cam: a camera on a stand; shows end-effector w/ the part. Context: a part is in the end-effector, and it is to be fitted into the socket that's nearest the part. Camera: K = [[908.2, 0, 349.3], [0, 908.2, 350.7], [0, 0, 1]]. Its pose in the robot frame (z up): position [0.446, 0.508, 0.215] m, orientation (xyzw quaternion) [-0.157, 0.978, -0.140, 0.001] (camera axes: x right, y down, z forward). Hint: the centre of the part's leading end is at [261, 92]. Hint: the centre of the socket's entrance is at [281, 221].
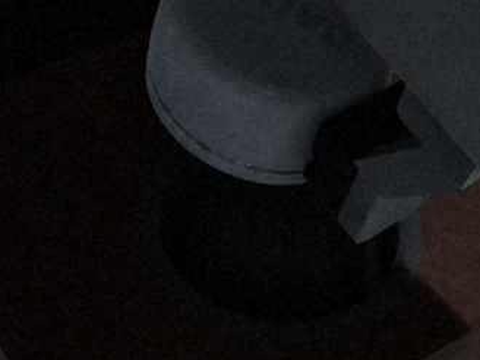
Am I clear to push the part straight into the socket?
No. Swing the part's tail end 10.6° left and 4.9° away from the camera, pivoting on its leading end. Move the part 5.6 mm right and 10.7 mm towards the camera. Then push it straight in.
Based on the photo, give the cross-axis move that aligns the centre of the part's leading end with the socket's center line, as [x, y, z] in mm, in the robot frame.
[-8.3, 8.5, 2.6]
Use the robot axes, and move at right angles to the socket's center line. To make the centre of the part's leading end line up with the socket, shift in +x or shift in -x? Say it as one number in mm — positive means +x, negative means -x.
-8.3
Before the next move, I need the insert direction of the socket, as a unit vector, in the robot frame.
[0.00, 0.29, -0.96]
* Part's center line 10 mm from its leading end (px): [274, 51]
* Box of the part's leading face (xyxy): [145, 5, 368, 186]
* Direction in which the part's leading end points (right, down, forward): [-0.31, 0.43, 0.85]
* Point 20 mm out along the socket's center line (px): [289, 146]
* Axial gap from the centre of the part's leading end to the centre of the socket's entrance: 21.8 mm
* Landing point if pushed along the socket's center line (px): [255, 176]
